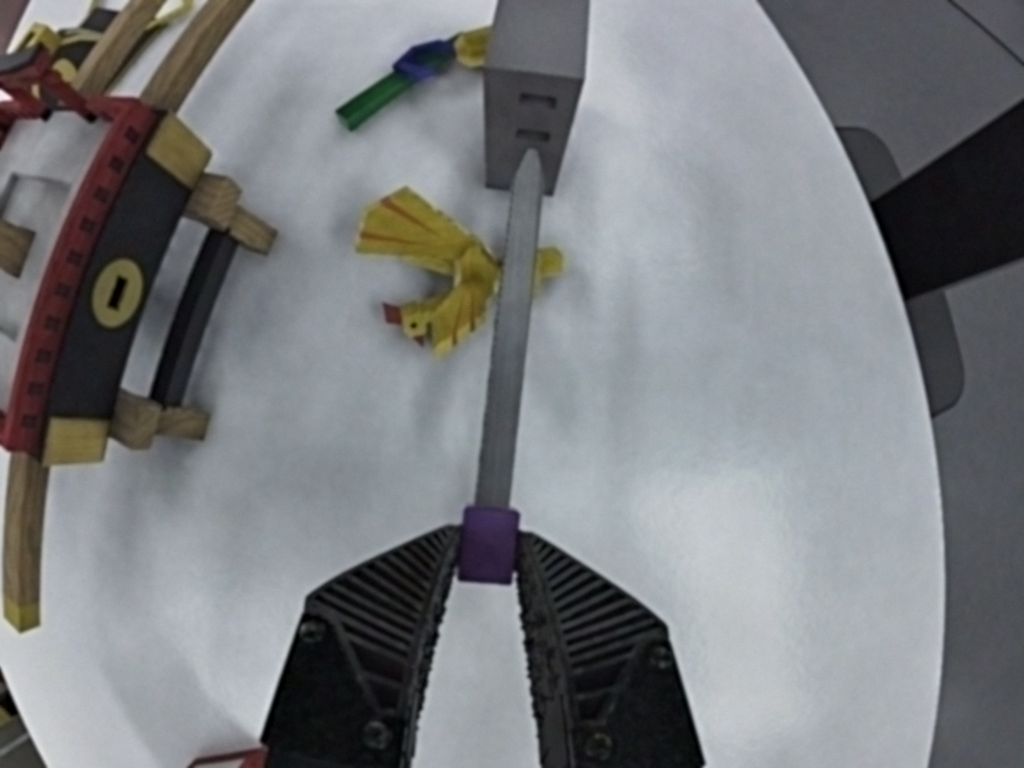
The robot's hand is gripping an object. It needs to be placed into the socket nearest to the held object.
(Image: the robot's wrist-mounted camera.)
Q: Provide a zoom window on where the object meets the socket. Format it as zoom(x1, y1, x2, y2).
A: zoom(460, 80, 620, 240)
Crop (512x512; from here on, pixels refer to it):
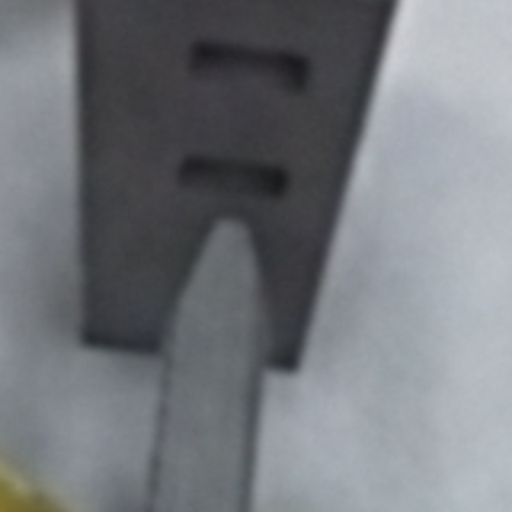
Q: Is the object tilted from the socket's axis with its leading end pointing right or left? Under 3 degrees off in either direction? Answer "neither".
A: neither
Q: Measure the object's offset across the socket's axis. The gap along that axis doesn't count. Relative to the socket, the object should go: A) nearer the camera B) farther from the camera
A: A
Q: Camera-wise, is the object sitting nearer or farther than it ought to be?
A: farther
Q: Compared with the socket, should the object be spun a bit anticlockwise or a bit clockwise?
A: anticlockwise
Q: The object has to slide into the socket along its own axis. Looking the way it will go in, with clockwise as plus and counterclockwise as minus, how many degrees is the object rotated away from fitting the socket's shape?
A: +5°
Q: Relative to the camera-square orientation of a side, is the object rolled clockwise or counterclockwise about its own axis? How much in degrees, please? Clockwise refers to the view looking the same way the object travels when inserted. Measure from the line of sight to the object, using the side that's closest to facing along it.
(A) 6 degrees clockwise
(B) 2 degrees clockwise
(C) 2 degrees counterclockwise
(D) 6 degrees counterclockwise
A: A
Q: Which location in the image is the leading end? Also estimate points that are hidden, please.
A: (229,229)
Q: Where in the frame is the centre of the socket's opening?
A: (232,177)
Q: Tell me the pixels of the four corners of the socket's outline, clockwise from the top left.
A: (180,154), (290,168), (283,200), (177,186)
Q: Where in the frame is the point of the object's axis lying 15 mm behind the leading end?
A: (215,347)
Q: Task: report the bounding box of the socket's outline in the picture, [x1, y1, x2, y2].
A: [177, 154, 290, 200]
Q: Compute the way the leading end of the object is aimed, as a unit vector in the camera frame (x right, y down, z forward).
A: [0.11, -0.98, 0.13]
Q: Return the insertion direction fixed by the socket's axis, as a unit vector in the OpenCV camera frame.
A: [0.12, -0.99, 0.09]
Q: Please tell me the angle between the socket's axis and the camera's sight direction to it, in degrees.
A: 56
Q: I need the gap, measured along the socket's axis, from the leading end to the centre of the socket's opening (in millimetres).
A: 4.1
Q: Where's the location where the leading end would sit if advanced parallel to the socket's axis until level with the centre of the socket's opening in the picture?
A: (233,197)
